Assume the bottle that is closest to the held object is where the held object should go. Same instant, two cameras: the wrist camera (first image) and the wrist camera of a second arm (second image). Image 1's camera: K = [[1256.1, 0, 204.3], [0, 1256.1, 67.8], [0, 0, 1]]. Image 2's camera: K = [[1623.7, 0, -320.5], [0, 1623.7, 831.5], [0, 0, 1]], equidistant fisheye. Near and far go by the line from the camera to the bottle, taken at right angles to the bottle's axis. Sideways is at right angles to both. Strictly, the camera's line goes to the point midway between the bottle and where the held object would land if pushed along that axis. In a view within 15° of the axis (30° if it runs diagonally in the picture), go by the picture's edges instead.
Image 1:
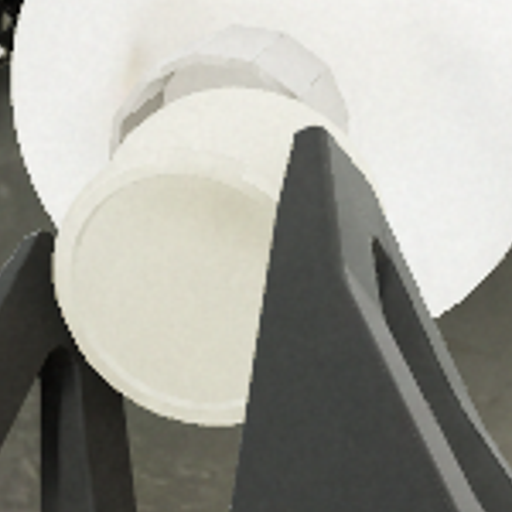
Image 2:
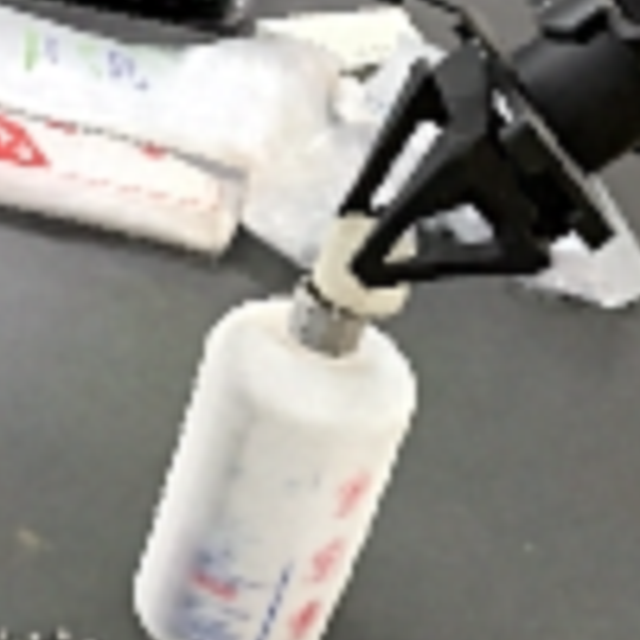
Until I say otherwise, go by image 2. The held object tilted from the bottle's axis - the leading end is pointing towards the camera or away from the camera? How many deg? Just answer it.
2 degrees away
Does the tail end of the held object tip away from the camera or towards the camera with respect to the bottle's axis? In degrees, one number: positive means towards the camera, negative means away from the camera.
2
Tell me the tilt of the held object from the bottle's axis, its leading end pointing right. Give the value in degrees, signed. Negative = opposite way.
-1
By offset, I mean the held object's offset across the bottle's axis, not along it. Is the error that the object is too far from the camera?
Yes
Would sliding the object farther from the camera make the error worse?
Yes
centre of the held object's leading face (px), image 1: (245, 222)
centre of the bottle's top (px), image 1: (213, 162)
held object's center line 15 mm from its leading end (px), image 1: (214, 263)
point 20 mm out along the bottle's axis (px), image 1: (172, 207)
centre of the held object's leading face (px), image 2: (357, 289)
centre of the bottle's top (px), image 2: (335, 295)
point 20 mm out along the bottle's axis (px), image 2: (348, 255)
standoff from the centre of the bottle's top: 3.9 mm
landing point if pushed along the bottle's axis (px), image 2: (355, 297)
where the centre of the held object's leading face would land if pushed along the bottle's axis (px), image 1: (252, 213)
